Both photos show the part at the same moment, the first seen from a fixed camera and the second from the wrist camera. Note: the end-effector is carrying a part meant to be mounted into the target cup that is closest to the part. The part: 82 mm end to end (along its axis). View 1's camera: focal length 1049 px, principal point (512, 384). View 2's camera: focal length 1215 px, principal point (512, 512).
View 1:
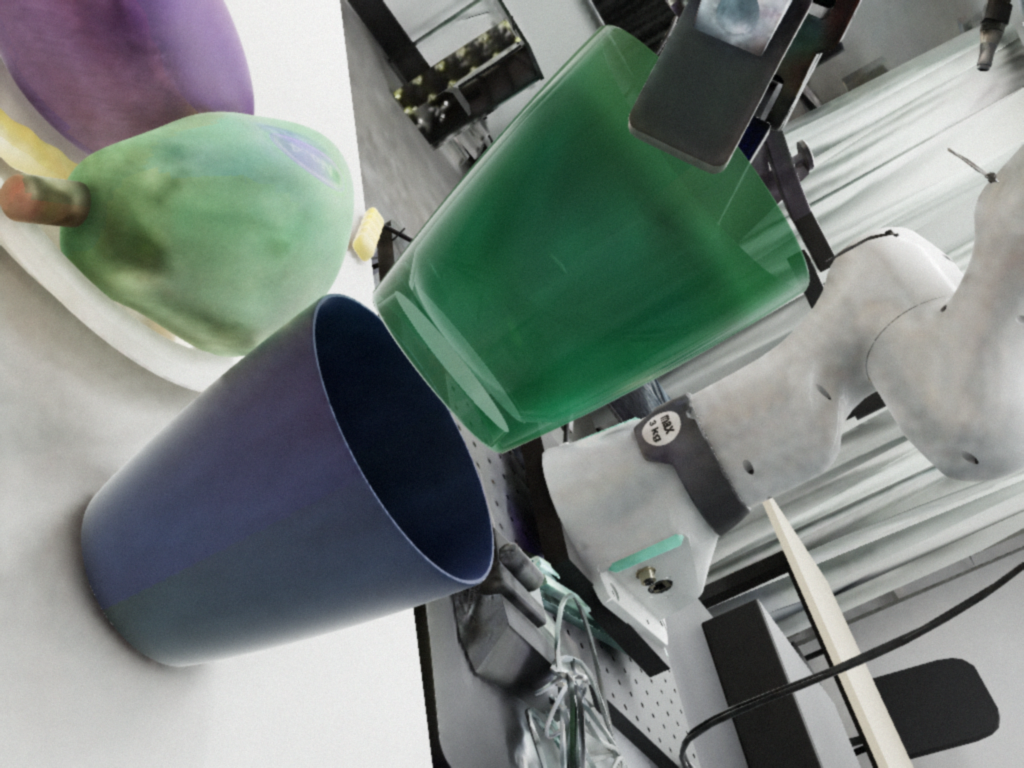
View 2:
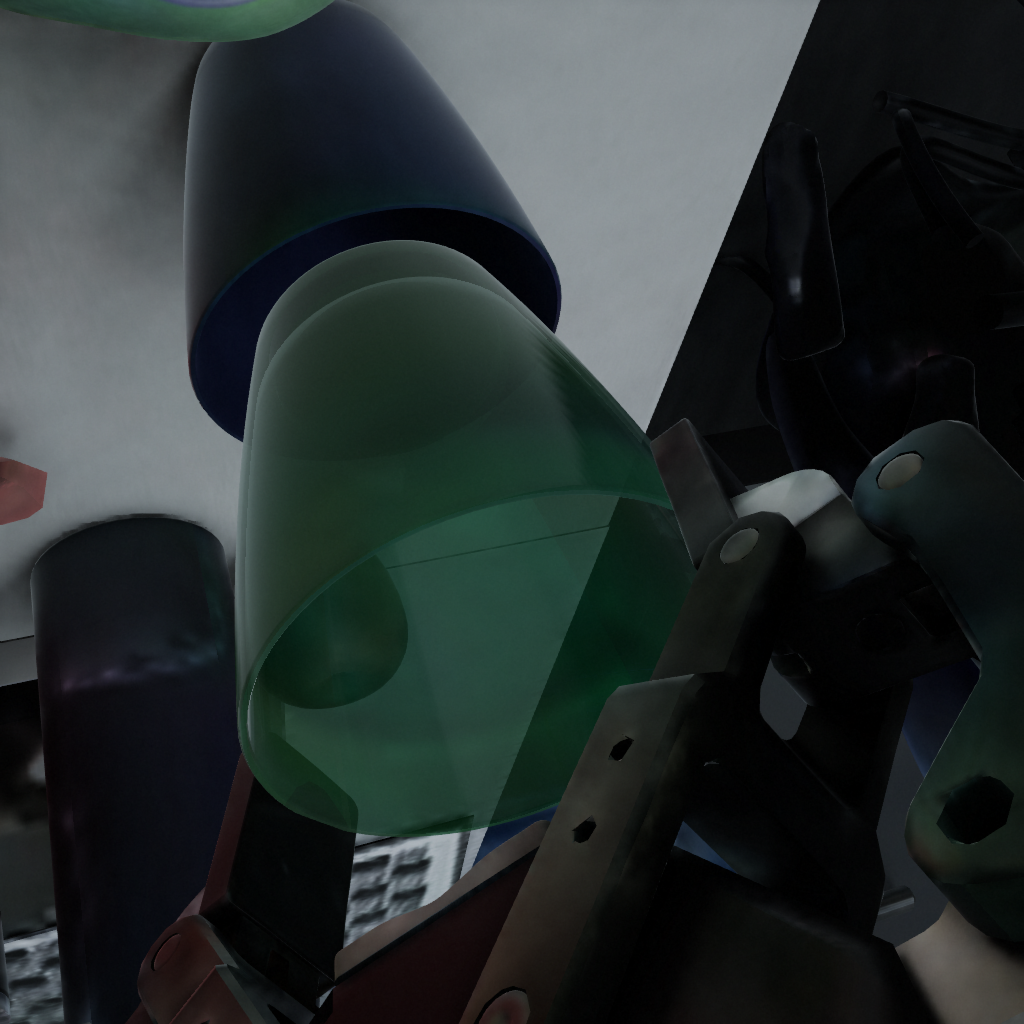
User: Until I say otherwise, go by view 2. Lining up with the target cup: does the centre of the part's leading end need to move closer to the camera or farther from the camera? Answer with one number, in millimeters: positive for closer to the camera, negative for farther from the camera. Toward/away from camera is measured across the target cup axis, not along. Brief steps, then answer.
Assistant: View 2: leading end at (386, 352), target cup at (382, 344)
View 1: leading end at (436, 374), target cup at (407, 436)
Let g be the gap along the axis, d the offset away from view 2's camera, and s the offset to the right in view 2
s ≈ 0.4 mm
In view 2 it looks 1.7 mm out along the axis: 0.79 g + 0.61 d = 1.7
In view 1 it looks 13.3 mm out along the axis: 0.94 g - 0.19 d + 0.29 s = 13.3
Solving: g = 11.6 mm, d = -12.2 mm
Final answer: -12.2

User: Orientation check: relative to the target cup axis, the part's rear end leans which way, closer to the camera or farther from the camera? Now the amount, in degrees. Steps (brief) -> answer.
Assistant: If it were straight, the part would be seen about 53° from end-on
It's seen about 39° from end-on
Its rear end leans 53 - 39 = 14° closer to the camera, so its leading end points farther from the camera
Final answer: closer, 14 degrees
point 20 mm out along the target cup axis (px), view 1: (477, 398)
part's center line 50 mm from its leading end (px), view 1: (596, 246)
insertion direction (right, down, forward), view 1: [-0.86, 0.46, 0.24]
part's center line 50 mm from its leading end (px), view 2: (456, 530)
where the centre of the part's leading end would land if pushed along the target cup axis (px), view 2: (372, 307)
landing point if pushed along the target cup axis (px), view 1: (397, 395)

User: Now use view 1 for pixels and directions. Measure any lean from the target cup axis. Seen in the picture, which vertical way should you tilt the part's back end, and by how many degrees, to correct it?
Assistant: Down, 10°

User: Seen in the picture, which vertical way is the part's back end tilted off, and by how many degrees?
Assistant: Up, 10°

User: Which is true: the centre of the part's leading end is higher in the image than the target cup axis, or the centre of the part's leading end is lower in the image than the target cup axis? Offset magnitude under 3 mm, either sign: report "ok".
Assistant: higher

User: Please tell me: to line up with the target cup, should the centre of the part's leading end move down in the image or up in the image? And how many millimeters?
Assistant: down, 10.0 mm
